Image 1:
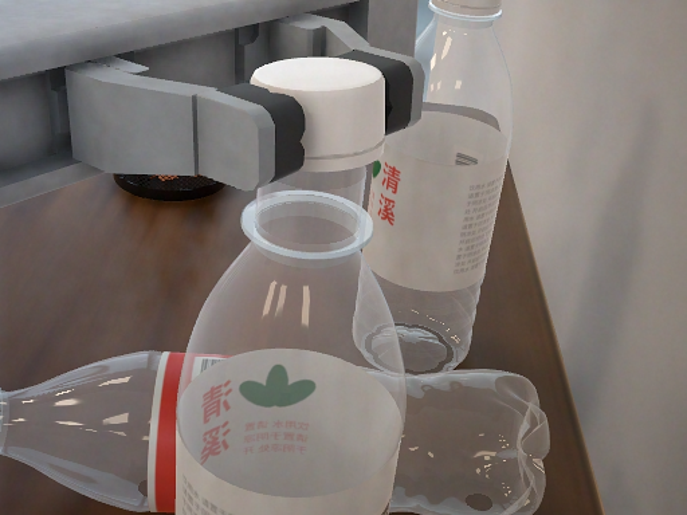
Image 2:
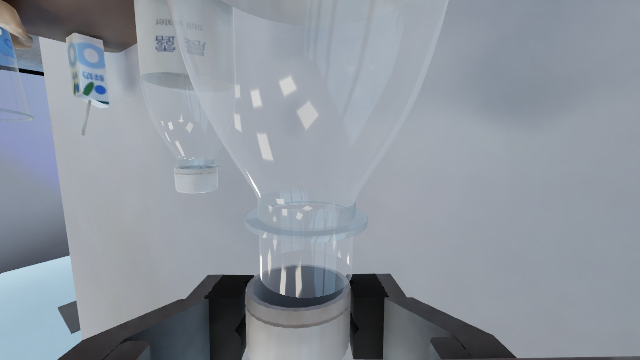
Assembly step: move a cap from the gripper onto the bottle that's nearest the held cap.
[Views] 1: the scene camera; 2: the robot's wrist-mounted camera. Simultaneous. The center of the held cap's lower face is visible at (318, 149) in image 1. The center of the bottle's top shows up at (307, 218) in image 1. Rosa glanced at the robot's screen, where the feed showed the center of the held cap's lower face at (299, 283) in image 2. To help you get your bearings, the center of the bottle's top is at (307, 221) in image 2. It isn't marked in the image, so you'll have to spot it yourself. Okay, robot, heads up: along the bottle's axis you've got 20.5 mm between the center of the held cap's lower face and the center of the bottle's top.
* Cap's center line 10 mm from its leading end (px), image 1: (317, 107)
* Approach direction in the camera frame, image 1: [-0.10, 0.86, 0.51]
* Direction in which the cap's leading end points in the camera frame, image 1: [-0.01, 0.90, 0.43]
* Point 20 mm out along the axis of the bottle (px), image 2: (306, 287)
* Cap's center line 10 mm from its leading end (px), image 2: (298, 315)
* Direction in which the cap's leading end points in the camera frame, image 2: [0.01, -1.00, -0.03]
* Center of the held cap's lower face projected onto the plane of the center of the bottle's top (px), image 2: (299, 217)
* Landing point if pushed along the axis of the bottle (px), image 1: (310, 225)
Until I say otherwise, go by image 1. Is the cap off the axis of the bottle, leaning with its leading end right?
Yes
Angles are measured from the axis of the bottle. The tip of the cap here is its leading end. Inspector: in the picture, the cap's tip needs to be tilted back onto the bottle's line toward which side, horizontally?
Left
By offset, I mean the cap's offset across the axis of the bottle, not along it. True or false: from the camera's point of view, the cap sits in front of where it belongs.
True
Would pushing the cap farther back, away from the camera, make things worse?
No
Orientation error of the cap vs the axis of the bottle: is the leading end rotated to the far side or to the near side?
Near side
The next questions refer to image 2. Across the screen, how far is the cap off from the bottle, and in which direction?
2 mm to the left
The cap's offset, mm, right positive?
-2 mm
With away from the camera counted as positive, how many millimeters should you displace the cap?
-3 mm
